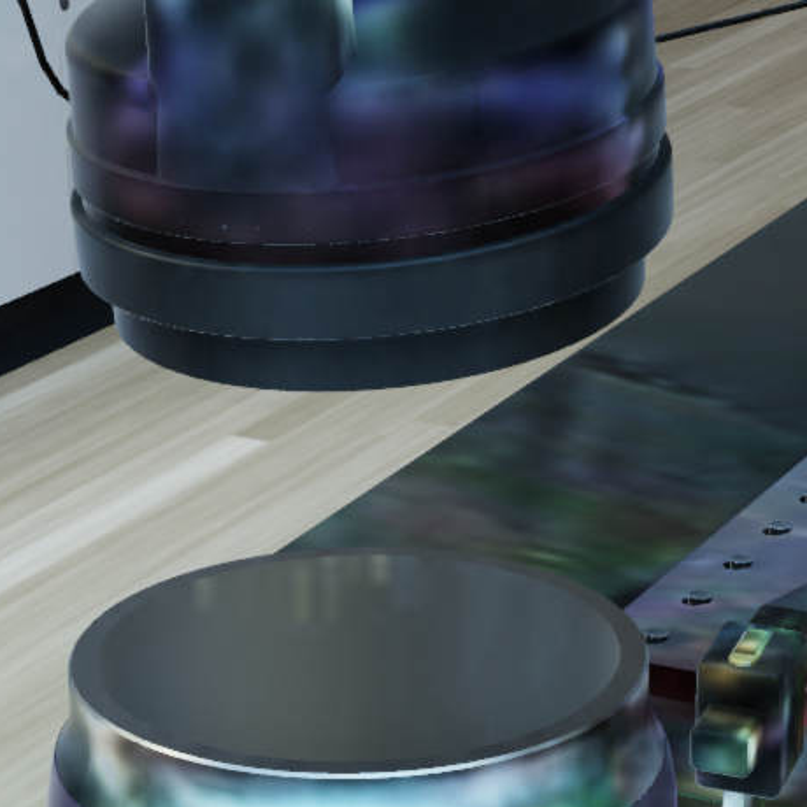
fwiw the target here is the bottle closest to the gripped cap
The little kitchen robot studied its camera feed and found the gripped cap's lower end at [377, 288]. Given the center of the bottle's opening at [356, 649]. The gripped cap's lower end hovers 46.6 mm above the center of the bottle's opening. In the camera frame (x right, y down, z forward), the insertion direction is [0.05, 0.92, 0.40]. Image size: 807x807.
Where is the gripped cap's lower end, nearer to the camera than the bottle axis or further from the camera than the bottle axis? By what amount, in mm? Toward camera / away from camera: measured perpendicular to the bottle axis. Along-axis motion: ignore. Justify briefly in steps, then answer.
Lower end at [377, 288], bottle at [356, 649]
Gap along the axis ≈ 46.6 mm
Pushed straight in, it lands at [383, 616]
Its miss has a component of 32.9 px further from the camera
Scale that way ≈ 2.85 px/mm
Offset = 32.9 / 2.85 = 11.5 mm
=> 11.5 mm further

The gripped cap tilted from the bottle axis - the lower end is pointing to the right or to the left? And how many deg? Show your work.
Lower end at [377, 288]
30 mm back along its center line: [359, 63]
If it were straight, that would be at [372, 57]
The difference has a component of 13.7 px to the left
At about 7.94 px/mm, that's 13.7 / 7.94 = 1.7 mm
Its tail end leans asin(1.7 / 30) = 3° that way, so its lower end points to the right
=> 3° right

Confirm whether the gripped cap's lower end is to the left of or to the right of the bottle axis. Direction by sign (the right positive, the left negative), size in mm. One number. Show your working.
Lower end at [377, 288], bottle at [356, 649]
Gap along the axis ≈ 46.6 mm
Pushed straight in, it lands at [383, 616]
Its miss has a component of 27.7 px to the right
Scale that way ≈ 7.37 px/mm
Offset = 27.7 / 7.37 = 3.8 mm
=> 3.8

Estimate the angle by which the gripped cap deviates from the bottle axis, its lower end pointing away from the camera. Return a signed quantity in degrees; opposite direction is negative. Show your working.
Lower end at [377, 288]
30 mm back along its center line: [359, 63]
If it were straight, that would be at [372, 57]
The difference has a component of 3.8 px nearer to the camera
At about 1.56 px/mm, that's 3.8 / 1.56 = 2.4 mm
Its tail end leans asin(2.4 / 30) = 5° that way, so its lower end points further from the camera
=> 5
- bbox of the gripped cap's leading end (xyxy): [115, 200, 645, 391]
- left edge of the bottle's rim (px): [94, 655]
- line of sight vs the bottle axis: 67°
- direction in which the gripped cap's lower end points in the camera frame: [0.11, 0.88, 0.47]
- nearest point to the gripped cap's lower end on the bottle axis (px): [348, 313]
